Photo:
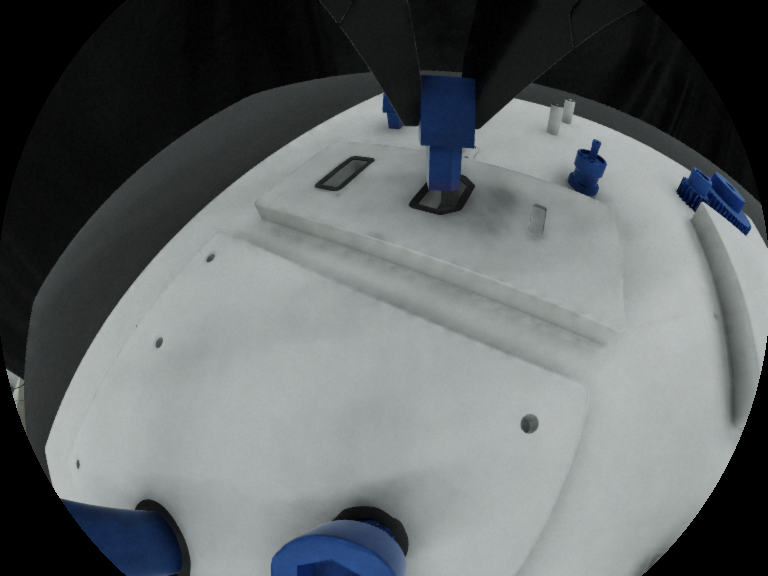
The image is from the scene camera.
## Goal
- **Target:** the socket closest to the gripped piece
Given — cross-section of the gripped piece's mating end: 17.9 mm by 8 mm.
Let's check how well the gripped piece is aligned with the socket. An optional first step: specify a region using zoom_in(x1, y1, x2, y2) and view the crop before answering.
zoom_in(290, 80, 510, 300)
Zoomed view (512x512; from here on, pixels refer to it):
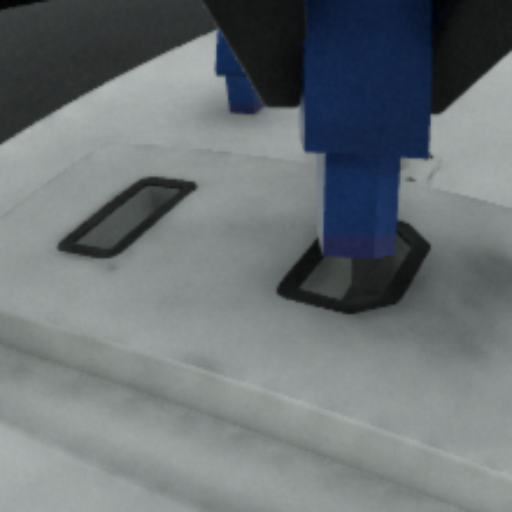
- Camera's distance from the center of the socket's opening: 8.0 cm
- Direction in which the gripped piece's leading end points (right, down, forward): [0.04, 0.81, 0.59]
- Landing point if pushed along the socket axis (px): (351,276)
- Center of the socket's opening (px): (362,258)
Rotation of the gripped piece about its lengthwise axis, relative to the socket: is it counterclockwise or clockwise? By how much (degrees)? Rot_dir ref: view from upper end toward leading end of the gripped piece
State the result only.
Counterclockwise, 25°
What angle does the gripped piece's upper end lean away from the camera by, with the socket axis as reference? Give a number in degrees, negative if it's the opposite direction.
+19
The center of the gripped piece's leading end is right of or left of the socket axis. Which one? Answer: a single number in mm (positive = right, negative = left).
-1
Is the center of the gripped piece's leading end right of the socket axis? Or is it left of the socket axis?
Left
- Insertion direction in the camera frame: [0.12, 0.59, 0.80]
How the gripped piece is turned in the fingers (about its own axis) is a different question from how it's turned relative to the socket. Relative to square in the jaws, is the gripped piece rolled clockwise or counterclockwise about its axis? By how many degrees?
Clockwise, 2°
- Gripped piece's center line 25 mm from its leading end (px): (356,25)
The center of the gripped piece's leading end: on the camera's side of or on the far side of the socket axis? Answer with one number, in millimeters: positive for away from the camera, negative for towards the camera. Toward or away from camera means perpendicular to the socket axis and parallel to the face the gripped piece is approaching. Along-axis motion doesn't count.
-4
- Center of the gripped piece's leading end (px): (352,239)
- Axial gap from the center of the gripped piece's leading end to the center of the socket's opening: 5 mm
